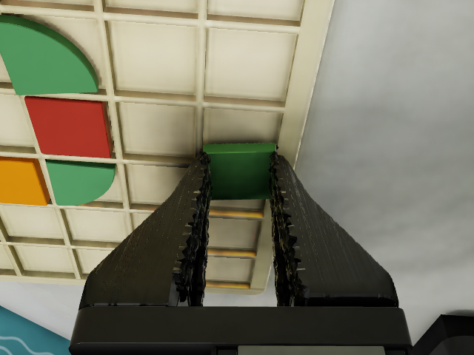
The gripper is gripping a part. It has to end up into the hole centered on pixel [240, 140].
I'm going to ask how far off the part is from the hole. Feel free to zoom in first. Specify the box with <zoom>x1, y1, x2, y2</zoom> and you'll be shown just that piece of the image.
<zoom>150, 70, 340, 260</zoom>
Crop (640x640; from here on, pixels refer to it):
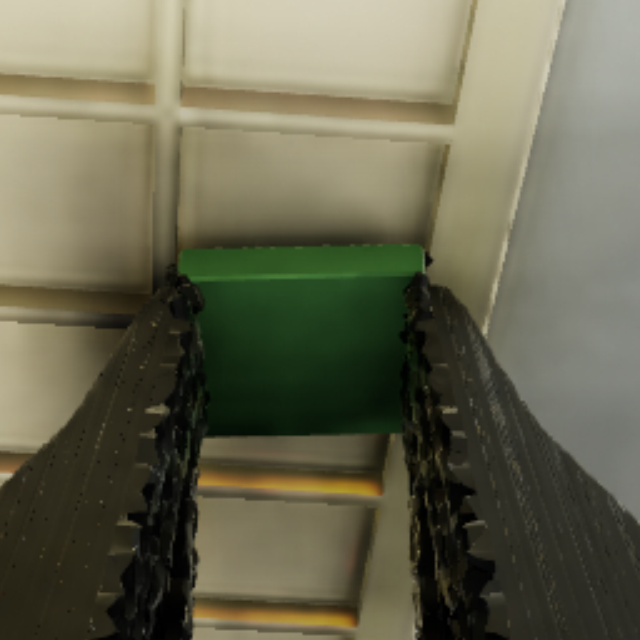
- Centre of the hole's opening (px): (304, 235)
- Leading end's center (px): (304, 329)
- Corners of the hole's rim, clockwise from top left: (177, 123), (451, 144), (416, 334), (172, 317)
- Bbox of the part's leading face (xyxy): [178, 242, 423, 408]
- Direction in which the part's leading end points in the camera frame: [0.00, -0.73, 0.68]
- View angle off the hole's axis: 42 deg
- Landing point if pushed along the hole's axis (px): (304, 320)

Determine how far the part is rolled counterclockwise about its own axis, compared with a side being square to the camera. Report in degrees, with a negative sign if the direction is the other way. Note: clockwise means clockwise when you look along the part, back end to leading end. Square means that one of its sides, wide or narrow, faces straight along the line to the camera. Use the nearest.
2

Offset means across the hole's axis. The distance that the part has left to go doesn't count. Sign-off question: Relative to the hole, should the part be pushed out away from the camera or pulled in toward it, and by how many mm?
In toward the camera, 12.9 mm

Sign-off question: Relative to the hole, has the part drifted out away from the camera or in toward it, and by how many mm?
Out away from the camera, 12.9 mm

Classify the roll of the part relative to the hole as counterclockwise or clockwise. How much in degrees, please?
6 deg counterclockwise

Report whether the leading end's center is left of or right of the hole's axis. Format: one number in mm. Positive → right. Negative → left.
0.4

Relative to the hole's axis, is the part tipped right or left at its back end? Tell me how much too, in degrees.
1 deg right
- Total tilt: 1 deg
